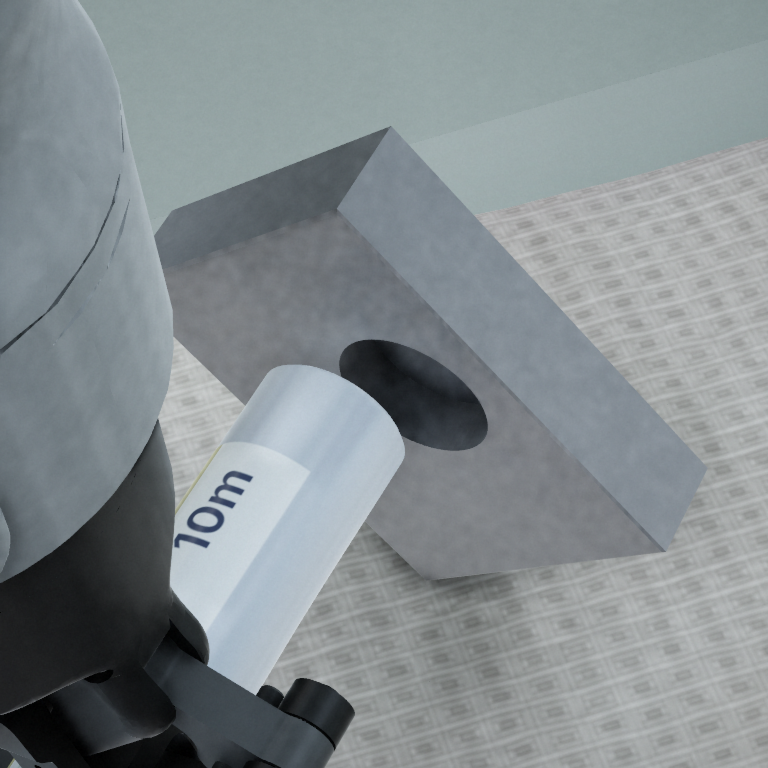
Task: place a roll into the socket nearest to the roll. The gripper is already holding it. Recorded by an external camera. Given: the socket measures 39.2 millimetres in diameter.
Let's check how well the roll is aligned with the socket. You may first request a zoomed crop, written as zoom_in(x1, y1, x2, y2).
zoom_in(160, 240, 590, 670)
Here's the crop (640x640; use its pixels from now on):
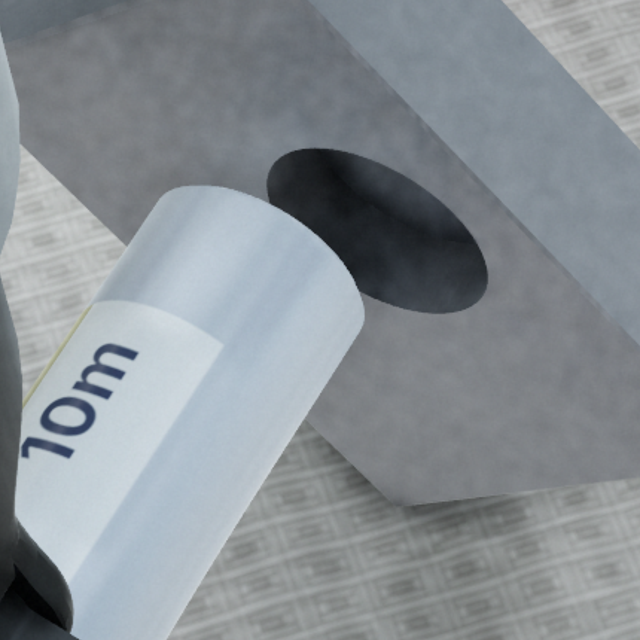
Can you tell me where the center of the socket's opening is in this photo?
[376, 232]
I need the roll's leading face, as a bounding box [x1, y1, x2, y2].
[158, 179, 368, 339]
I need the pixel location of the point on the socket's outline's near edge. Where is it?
[410, 178]
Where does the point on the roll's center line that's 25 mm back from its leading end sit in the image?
[185, 380]
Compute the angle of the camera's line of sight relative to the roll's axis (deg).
62°
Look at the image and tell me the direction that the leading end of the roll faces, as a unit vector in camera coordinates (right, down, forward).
[0.47, -0.74, 0.49]
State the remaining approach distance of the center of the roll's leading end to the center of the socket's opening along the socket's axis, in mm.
11.4 mm
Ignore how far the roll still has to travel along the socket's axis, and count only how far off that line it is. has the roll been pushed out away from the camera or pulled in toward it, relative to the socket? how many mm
pushed out away from the camera, 6.4 mm
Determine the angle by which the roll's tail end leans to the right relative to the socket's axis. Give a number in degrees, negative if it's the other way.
-1
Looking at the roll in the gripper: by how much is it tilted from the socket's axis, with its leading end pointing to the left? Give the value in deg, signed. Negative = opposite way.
-1
